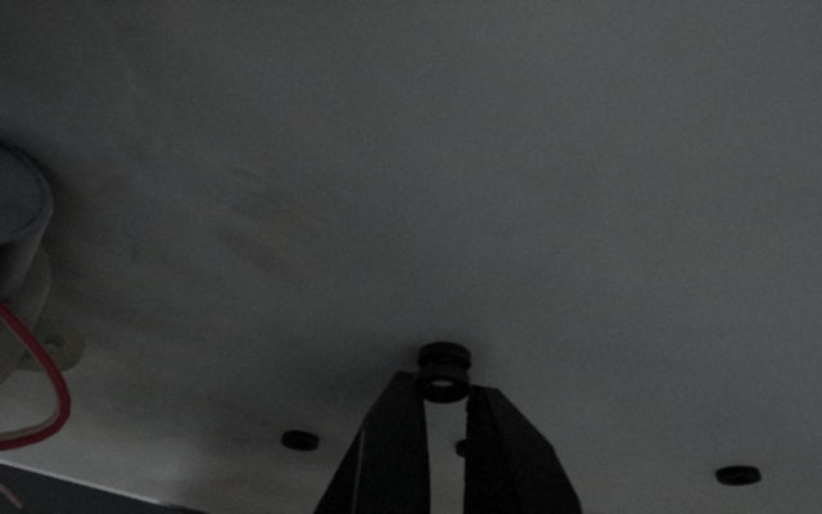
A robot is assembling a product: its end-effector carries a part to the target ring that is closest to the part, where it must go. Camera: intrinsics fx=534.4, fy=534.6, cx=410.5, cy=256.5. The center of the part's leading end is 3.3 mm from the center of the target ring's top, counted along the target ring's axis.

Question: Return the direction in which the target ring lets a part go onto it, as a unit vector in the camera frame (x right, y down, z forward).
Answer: [0.08, -0.78, 0.62]
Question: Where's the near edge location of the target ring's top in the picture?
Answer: [444, 351]
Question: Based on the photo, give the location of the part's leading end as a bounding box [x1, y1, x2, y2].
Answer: [414, 362, 470, 393]
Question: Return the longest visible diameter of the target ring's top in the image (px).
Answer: 54 px
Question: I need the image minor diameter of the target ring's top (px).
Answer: 25 px
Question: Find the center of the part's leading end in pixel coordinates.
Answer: [442, 378]
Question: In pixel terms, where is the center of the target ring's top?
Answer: [443, 364]
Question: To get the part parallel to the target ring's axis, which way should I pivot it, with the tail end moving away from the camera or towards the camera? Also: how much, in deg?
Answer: Away, 6.8°
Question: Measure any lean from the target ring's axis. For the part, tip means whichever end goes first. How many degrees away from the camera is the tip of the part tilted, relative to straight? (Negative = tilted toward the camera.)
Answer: 6.8°
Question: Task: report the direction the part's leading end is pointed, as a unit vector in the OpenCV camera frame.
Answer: [0.06, -0.71, 0.71]
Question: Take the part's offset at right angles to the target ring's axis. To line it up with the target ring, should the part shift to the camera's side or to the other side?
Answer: the other side
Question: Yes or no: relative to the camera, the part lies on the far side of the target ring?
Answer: No
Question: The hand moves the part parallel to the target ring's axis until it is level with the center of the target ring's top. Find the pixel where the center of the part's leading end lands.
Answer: [443, 360]
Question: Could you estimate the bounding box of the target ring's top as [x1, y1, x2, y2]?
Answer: [417, 351, 471, 377]
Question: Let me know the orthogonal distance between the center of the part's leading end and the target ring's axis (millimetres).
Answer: 1.6 mm
